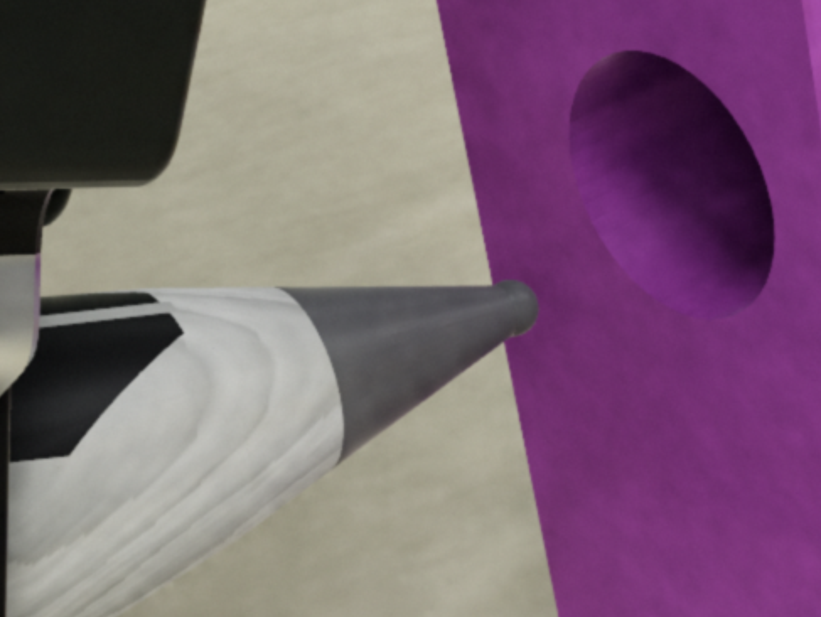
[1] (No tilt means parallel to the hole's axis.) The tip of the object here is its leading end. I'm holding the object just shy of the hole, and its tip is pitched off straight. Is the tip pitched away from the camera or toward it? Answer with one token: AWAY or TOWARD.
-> TOWARD
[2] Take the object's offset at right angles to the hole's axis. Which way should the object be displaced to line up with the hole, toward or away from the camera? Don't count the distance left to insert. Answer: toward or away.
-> toward
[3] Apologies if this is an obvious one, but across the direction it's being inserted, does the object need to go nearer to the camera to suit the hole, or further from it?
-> nearer
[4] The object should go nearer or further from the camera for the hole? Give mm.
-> Nearer, 14.8 mm.
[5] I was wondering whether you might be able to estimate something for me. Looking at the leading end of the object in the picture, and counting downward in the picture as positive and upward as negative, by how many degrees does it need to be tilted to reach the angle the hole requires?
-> -8°
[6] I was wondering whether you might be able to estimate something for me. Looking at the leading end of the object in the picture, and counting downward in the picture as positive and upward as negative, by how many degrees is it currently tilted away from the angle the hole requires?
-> +8°
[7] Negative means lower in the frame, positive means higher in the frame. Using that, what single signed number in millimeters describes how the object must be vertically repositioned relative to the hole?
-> +4.2 mm
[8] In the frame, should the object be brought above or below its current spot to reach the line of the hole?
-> Above
